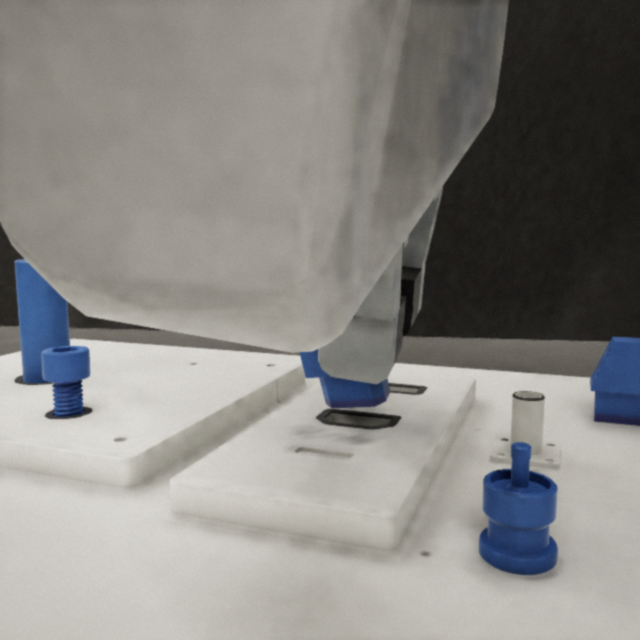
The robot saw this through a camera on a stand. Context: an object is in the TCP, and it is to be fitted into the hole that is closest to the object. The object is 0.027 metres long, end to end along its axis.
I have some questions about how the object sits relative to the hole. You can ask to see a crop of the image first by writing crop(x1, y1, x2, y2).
crop(280, 330, 410, 460)
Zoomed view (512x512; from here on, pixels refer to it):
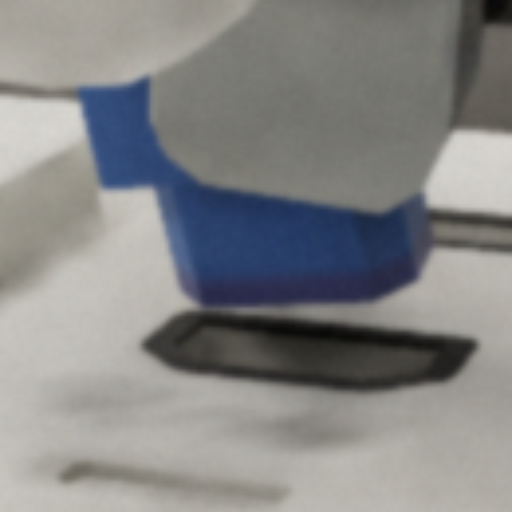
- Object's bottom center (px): (302, 277)
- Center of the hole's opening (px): (303, 351)
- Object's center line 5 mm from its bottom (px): (288, 215)
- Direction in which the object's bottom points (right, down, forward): [0.23, 0.91, 0.34]
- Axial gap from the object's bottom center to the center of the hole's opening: 5 mm
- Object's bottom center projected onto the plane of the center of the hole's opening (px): (302, 348)

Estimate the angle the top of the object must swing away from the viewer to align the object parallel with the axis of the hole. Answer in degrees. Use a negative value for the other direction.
12.4

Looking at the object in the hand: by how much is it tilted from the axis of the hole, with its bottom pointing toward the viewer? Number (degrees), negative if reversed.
-12.4

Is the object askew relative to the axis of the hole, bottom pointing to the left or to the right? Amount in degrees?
Right, 12.1°

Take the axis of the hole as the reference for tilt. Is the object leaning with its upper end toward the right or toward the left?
Its upper end is leaning toward the left.
